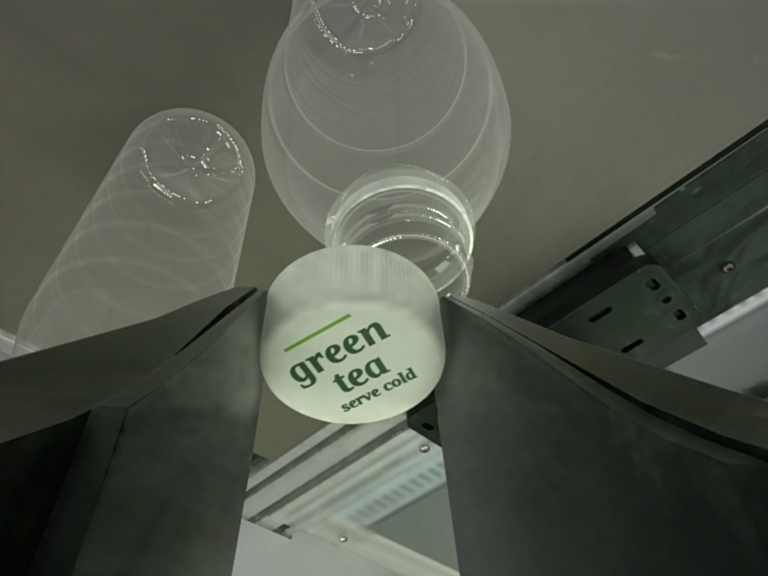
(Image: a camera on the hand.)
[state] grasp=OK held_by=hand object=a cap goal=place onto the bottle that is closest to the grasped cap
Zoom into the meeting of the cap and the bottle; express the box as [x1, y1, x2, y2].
[140, 150, 520, 530]
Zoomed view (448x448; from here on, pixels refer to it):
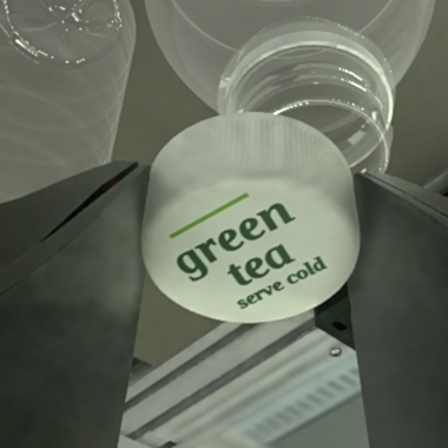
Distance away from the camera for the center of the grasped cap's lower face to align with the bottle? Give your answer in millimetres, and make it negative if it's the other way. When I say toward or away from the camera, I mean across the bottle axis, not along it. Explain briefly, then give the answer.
Leading end at [250, 195], bottle at [315, 160]
Gap along the axis ≈ 10.9 mm
Pushed straight on, it lands at [249, 149]
Its miss has a component of 16.0 px nearer to the camera
Scale that way ≈ 4.8 px/mm
Offset = 16.0 / 4.8 = 3.3 mm
Answer: 3.3
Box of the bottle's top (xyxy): [239, 97, 390, 214]
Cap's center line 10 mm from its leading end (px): [251, 244]
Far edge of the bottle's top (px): [317, 215]
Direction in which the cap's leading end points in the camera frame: [-0.05, -0.63, 0.78]
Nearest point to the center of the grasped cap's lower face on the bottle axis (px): [321, 205]
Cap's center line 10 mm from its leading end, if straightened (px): [252, 244]
